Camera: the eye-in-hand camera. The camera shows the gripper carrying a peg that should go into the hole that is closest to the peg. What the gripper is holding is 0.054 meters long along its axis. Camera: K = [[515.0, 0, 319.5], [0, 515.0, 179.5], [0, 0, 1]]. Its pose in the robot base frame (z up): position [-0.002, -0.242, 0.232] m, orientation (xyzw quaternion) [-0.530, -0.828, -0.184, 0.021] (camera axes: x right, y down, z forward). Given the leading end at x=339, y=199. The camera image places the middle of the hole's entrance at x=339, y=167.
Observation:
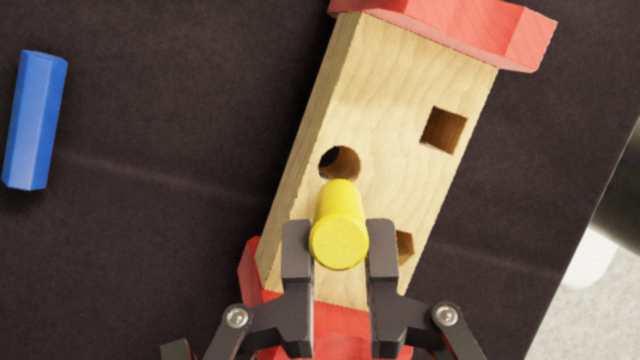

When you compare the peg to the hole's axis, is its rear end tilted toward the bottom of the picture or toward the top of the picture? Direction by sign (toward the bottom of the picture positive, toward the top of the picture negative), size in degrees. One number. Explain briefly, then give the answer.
Leading end at x=339, y=199
50 mm back along its center line: x=338, y=239
If it were straight, that would be at x=387, y=258
The difference has a component of 20.3 px toward the top of the picture
At about 3.42 px/mm, that's 20.3 / 3.42 = 5.9 mm
Its rear end leans asin(5.9 / 50) = 7° that way, so its leading end points toward the bottom of the picture
So: -7
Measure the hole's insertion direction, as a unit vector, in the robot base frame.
[0.00, 0.00, -1.00]
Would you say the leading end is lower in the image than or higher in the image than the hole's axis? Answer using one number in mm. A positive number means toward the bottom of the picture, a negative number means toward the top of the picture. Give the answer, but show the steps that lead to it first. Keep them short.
Leading end at x=339, y=199, hole at x=339, y=167
Gap along the axis ≈ 6.5 mm
Pushed straight in, it lands at x=334, y=194
Its miss has a component of 26.1 px toward the bottom of the picture
Scale that way ≈ 2.58 px/mm
Offset = 26.1 / 2.58 = 10.1 mm
So: +10.1
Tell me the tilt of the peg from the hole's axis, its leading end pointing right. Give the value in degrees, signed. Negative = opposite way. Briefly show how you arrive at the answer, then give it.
Leading end at x=339, y=199
50 mm back along its center line: x=338, y=239
If it were straight, that would be at x=387, y=258
The difference has a component of 47.3 px left
At about 3.58 px/mm, that's 47.3 / 3.58 = 13.2 mm
Its rear end leans asin(13.2 / 50) = 15° that way, so its leading end points right
So: +15
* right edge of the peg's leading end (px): x=360, y=199
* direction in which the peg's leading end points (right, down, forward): [0.04, -0.17, 0.98]
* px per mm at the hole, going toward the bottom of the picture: 2.6
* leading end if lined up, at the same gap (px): x=344, y=172
